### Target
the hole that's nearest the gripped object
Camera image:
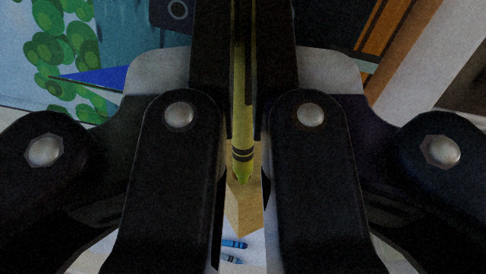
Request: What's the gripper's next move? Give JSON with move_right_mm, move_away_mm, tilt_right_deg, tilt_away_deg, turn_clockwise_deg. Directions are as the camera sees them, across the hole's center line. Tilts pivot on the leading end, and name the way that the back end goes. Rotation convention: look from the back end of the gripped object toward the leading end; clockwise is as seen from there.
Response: {"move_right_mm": -0.5, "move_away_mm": 7.0, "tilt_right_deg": 0, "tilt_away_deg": 1, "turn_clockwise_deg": 0}
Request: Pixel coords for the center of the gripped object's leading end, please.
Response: (242, 182)
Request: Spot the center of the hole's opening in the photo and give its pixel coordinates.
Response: (241, 173)
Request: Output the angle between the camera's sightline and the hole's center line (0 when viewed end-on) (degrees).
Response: 40
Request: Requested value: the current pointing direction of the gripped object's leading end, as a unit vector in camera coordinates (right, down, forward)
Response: [0.00, 0.71, 0.70]
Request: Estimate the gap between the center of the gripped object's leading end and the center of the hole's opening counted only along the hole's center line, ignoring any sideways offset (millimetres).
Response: 2.3
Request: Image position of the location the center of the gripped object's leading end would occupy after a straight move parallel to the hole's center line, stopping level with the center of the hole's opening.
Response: (242, 186)
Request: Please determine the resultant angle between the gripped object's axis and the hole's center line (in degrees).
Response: 1
